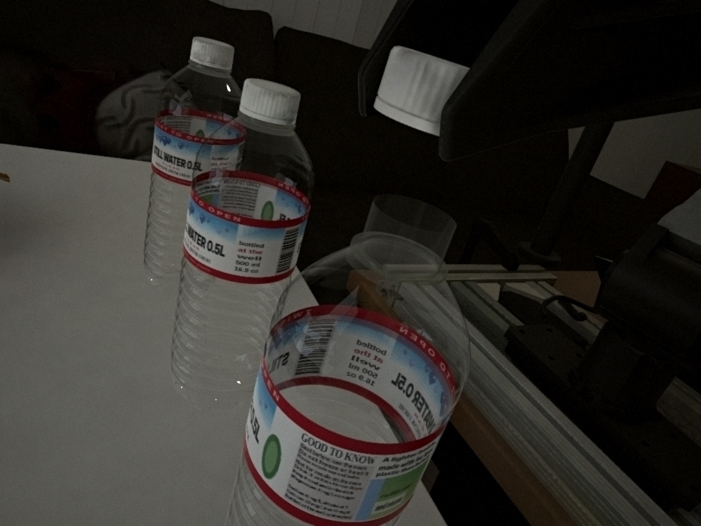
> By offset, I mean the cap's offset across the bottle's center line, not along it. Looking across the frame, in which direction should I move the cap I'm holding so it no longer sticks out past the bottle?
To the right.
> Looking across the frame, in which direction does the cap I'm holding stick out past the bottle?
To the left.
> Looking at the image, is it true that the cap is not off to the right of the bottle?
Yes
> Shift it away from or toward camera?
Away
